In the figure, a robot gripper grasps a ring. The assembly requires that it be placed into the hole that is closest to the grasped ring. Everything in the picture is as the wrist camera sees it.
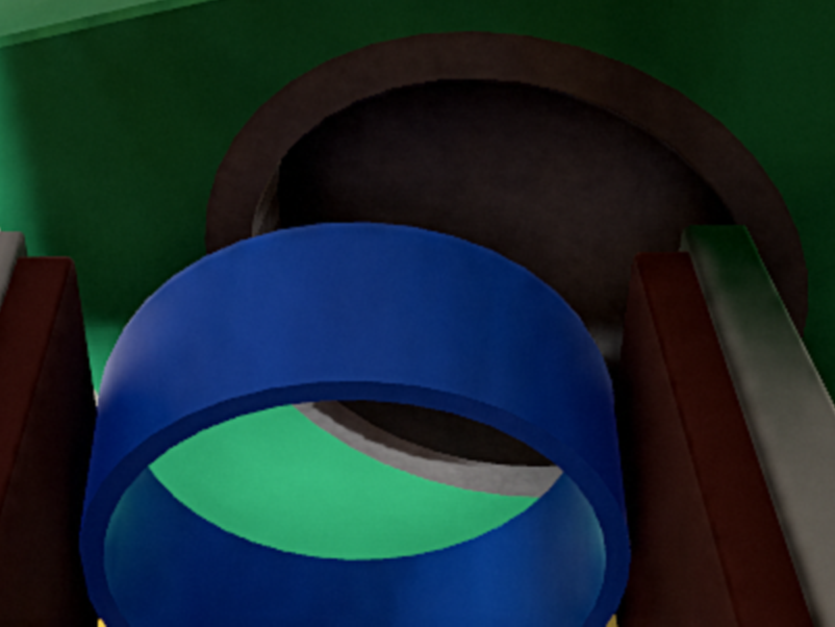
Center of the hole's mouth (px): [493, 291]
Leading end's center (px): [356, 415]
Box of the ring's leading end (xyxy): [101, 218, 610, 573]
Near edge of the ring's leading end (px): [398, 220]
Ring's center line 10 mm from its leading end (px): [354, 542]
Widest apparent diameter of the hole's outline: 508 px
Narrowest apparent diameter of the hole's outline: 377 px
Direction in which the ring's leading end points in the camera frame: [0.01, -0.58, 0.81]
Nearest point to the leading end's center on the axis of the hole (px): [467, 411]
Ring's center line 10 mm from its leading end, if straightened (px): [319, 538]
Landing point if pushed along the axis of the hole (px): [391, 297]

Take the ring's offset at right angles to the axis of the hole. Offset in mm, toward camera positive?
-3.1 mm

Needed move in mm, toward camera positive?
3.1 mm
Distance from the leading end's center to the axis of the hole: 7.5 mm
